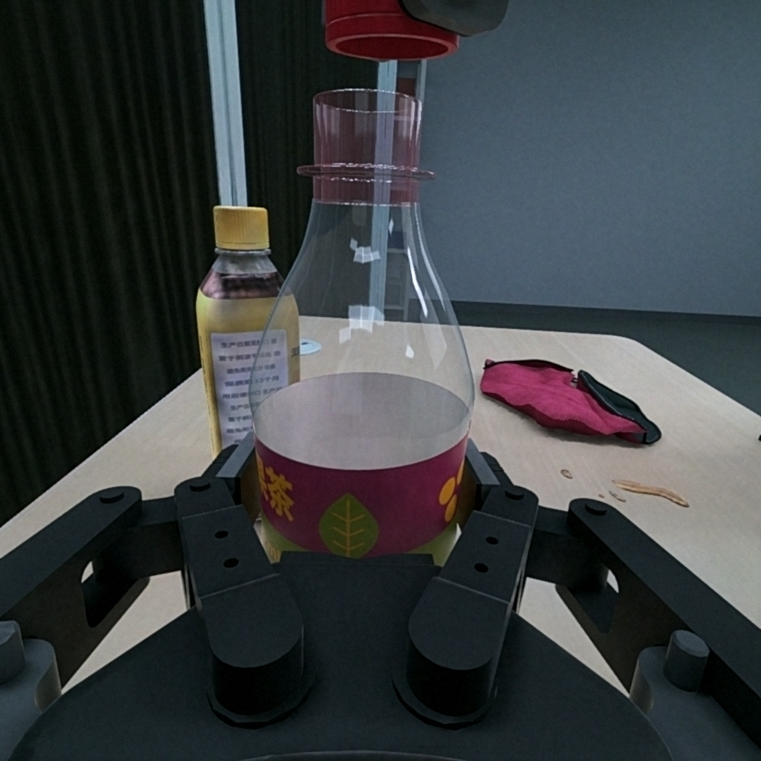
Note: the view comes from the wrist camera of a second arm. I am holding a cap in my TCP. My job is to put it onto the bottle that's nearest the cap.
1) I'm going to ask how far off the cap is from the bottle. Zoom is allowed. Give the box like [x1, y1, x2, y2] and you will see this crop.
[260, 0, 560, 300]
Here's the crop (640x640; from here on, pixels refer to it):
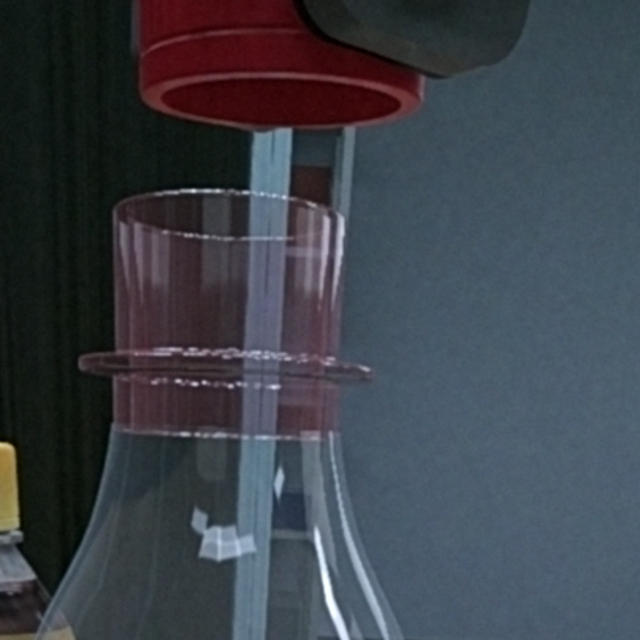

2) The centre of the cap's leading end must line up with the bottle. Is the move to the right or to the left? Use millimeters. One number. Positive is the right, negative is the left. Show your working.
Lower end at (280,104), bottle at (230,216)
Gap along the axis ≈ 10.8 mm
Pushed straight on, it lands at (275,224)
Its miss has a component of 44.7 px to the right
Scale that way ≈ 9.25 px/mm
Offset = 44.7 / 9.25 = 4.8 mm
Final answer: -4.8

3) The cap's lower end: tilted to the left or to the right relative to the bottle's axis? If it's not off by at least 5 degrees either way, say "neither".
neither

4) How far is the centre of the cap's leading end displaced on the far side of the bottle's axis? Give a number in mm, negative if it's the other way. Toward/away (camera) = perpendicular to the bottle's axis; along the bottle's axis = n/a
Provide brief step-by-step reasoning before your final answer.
Lower end at (280,104), bottle at (230,216)
Gap along the axis ≈ 10.8 mm
Pushed straight on, it lands at (275,224)
Its miss has a component of 5.7 px further from the camera
Scale that way ≈ 1.95 px/mm
Offset = 5.7 / 1.95 = 2.9 mm
Final answer: +2.9

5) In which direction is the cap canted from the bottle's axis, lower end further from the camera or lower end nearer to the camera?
further

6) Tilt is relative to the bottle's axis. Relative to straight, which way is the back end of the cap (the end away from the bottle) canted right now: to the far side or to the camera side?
Camera side
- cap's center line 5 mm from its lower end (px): (282,43)
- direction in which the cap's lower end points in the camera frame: [-0.03, 0.88, 0.48]
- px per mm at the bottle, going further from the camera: 2.0
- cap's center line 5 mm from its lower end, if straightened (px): (283,45)
